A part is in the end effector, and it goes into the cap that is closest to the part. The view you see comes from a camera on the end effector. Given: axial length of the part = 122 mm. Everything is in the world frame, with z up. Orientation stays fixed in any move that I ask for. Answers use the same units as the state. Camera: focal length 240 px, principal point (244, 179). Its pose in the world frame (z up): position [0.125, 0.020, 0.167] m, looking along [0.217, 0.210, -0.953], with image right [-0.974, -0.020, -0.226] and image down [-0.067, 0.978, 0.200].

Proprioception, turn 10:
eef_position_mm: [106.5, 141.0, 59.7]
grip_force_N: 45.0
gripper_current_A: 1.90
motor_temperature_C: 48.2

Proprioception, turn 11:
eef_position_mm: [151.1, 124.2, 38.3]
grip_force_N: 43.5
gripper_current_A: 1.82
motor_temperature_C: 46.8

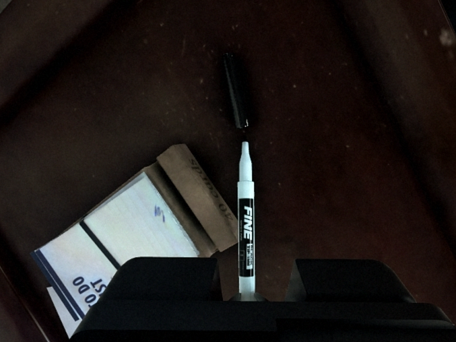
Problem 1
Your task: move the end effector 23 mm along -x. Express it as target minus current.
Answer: [-23.0, 0.0, 0.0]
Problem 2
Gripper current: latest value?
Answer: 1.82 A
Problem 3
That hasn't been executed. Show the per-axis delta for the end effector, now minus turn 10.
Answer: [44.6, -16.8, -21.4]
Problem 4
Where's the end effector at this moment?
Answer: [151.1, 124.2, 38.3]
